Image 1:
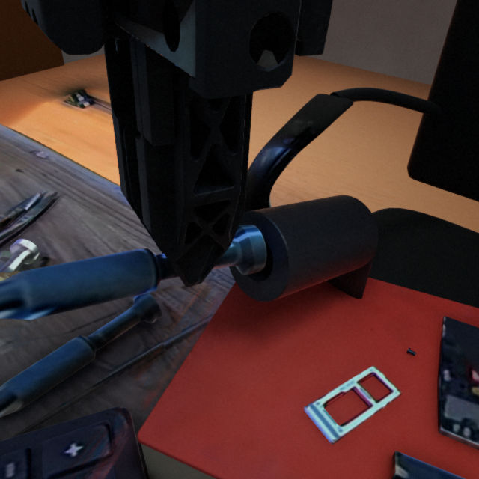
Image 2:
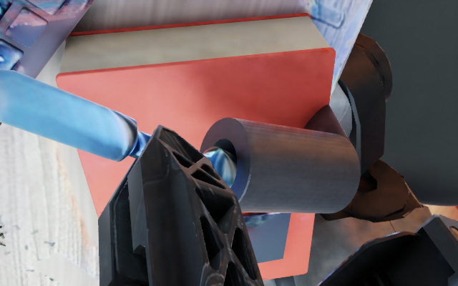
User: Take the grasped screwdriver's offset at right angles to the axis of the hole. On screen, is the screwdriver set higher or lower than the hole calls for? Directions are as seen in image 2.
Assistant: lower

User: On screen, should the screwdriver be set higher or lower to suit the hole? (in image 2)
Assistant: higher

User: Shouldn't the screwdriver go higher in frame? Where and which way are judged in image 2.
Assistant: Yes

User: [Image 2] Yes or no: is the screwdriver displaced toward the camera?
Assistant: Yes

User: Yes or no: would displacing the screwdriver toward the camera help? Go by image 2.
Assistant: No

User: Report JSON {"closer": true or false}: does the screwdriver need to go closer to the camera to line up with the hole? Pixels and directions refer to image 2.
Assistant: {"closer": false}

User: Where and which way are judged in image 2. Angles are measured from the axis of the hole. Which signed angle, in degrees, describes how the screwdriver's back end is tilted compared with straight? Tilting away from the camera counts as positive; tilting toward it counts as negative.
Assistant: -2.9°

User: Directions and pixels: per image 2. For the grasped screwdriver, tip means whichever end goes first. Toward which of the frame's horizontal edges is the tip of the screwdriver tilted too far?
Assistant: Toward the bottom edge

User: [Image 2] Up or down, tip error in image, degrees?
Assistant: Down 14.1°
